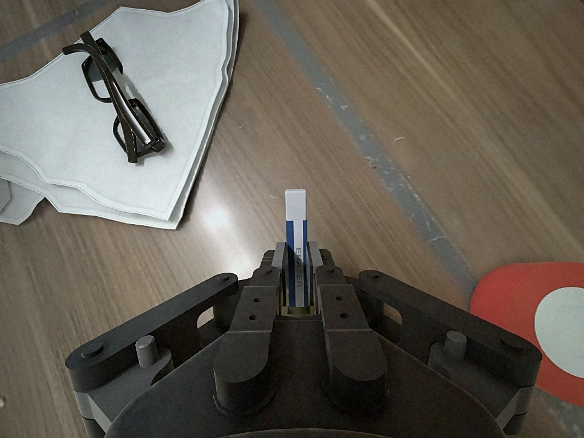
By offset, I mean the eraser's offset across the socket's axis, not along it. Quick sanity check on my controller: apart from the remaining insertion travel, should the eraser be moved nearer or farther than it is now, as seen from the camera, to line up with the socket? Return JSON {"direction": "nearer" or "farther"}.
{"direction": "farther"}
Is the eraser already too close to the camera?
Yes
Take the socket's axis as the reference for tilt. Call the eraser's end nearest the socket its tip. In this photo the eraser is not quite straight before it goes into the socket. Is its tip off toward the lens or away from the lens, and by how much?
Away from the lens, 7°
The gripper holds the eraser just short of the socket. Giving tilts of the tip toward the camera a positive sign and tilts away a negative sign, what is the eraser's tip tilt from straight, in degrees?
-7°
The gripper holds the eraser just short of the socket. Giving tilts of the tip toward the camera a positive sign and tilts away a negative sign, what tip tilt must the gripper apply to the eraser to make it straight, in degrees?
+7°
